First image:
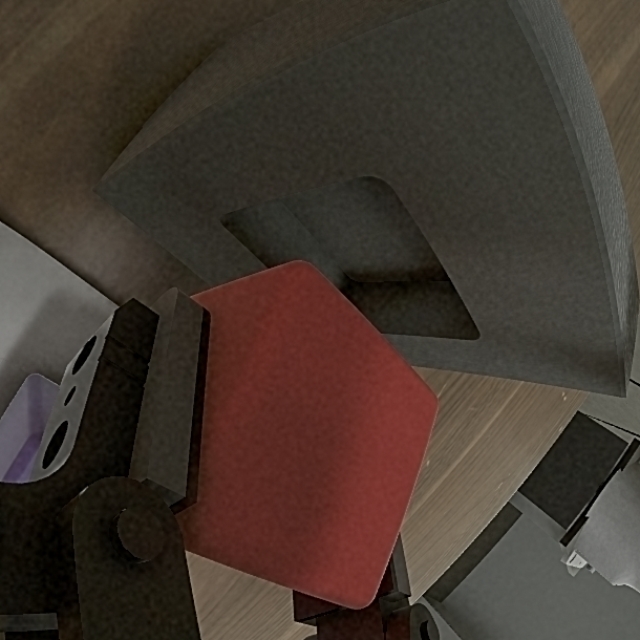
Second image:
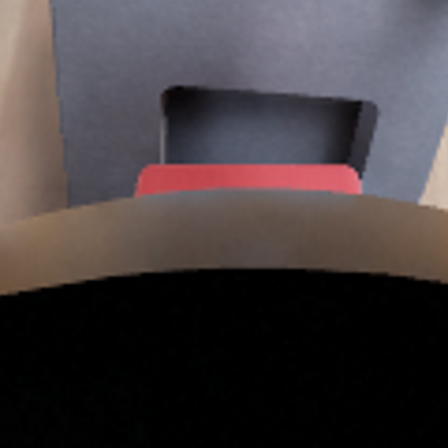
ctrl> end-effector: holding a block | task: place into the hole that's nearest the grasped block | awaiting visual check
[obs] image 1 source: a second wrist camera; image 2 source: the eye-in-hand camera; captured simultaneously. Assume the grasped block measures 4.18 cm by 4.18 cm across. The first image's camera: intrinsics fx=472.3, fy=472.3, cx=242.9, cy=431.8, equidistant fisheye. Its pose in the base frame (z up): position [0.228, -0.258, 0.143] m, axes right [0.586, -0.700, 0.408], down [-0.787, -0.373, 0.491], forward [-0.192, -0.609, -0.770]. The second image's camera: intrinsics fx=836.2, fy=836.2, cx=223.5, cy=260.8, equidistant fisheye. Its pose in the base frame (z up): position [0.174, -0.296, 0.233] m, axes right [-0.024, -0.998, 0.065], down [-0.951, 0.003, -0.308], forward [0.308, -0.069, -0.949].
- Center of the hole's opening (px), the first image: (349, 272)
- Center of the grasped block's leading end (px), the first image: (301, 343)
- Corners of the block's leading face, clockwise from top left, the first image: (167, 300), (307, 249), (444, 396), (297, 395)
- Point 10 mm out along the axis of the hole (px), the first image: (330, 310)
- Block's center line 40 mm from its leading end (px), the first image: (217, 544)
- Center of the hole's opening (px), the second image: (262, 170)
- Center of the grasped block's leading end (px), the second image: (248, 238)
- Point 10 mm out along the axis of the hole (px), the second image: (262, 204)
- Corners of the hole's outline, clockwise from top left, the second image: (161, 85), (382, 102), (344, 243), (159, 230)
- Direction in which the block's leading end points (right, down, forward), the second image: [0.02, -0.71, 0.71]
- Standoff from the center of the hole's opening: 19.8 mm
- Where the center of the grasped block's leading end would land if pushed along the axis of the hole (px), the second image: (249, 170)
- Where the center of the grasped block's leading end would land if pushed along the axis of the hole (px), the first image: (341, 263)
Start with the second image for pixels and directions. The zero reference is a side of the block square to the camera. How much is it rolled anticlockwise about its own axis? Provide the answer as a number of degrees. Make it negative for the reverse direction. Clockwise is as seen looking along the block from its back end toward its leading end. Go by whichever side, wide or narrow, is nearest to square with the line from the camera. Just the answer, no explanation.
-1
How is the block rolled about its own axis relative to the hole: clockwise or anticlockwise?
Anticlockwise
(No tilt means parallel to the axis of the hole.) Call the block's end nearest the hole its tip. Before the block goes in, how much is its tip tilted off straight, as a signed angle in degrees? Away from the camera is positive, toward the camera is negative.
+6°
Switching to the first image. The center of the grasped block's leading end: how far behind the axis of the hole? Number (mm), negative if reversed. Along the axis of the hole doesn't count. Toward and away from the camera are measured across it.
-1.9
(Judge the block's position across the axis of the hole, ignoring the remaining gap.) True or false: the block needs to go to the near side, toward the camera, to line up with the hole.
False
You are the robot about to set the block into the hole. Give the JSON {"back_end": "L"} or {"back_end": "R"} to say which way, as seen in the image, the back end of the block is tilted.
{"back_end": "R"}
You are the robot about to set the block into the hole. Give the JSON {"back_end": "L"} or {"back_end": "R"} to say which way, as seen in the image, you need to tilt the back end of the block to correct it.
{"back_end": "L"}
